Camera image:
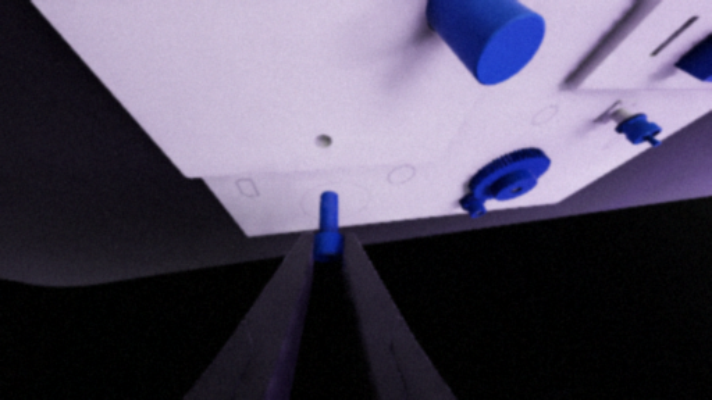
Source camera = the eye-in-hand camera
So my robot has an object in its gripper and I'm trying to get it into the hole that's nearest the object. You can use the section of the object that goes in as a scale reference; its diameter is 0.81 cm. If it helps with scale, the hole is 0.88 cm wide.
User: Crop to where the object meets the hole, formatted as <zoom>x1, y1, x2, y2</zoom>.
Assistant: <zoom>220, 110, 410, 300</zoom>
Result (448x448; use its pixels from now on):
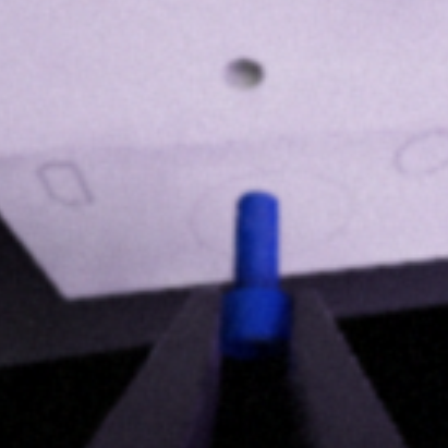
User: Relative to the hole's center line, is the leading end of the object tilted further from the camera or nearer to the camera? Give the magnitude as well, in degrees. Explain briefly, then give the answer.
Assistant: Leading end at (257, 203)
20 mm back along its center line: (256, 299)
If it were straight, that would be at (270, 299)
The difference has a component of 0.9 px nearer to the camera
At about 2.29 px/mm, that's 0.9 / 2.29 = 0.4 mm
Its back end leans asin(0.4 / 20) = 1° that way, so its leading end points further from the camera
Answer: 1° further
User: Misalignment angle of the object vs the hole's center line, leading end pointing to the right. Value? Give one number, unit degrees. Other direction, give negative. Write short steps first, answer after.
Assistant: Leading end at (257, 203)
20 mm back along its center line: (256, 299)
If it were straight, that would be at (270, 299)
The difference has a component of 13.9 px to the left
At about 5.88 px/mm, that's 13.9 / 5.88 = 2.4 mm
Its back end leans asin(2.4 / 20) = 7° that way, so its leading end points to the right
Answer: +7
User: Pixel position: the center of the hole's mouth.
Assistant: (243, 75)
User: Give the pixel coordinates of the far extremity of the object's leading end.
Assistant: (259, 214)
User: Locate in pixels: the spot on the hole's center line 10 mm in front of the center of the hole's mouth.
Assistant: (247, 108)
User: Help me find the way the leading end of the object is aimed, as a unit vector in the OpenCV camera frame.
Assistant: [-0.05, -0.84, 0.55]
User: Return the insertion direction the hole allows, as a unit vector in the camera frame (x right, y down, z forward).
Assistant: [-0.17, -0.84, 0.52]
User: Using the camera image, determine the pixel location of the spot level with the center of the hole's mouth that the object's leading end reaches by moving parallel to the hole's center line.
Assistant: (242, 83)
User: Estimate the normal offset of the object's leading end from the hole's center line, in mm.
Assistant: 2.2
